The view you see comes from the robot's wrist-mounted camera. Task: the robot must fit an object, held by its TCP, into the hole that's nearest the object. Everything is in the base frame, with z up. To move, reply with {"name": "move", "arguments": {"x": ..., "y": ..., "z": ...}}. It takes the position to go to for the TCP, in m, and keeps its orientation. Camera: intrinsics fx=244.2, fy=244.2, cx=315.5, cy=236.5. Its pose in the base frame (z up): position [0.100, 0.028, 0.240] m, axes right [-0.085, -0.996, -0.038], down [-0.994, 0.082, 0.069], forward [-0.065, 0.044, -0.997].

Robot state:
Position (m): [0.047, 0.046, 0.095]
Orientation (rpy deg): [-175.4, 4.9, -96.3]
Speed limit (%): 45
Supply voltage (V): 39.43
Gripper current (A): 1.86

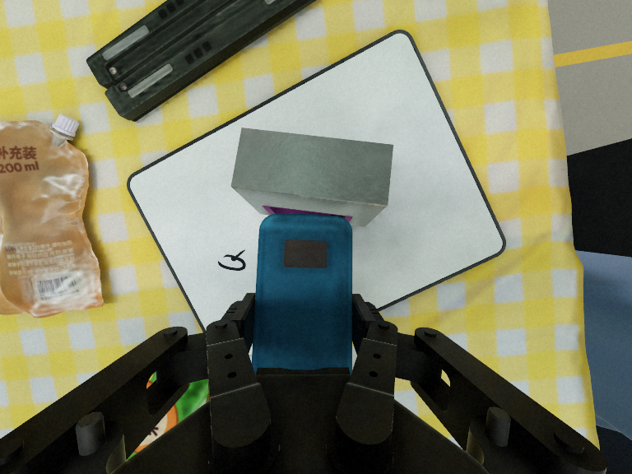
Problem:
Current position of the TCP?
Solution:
[0.047, 0.046, 0.095]
